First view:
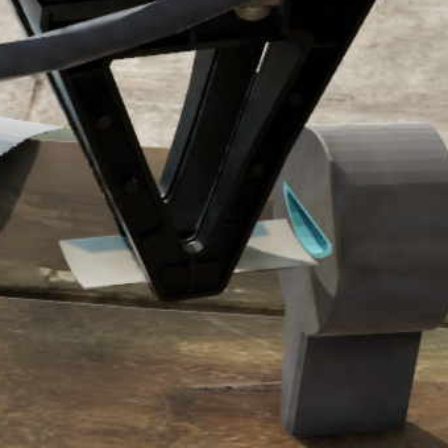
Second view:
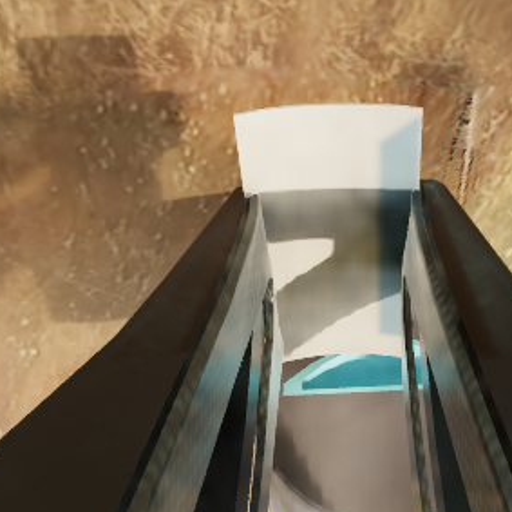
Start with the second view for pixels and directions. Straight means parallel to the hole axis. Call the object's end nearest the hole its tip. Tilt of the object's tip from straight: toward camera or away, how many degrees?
Toward, 3.3°

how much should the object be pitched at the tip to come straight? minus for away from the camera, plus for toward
-3.3°

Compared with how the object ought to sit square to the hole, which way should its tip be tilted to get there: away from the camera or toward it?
Away from the camera

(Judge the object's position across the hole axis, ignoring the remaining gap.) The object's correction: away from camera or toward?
Away from the camera.

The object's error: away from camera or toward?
Toward the camera.

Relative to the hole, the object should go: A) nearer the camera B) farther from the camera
B

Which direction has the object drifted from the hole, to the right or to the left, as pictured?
It has drifted to the left.
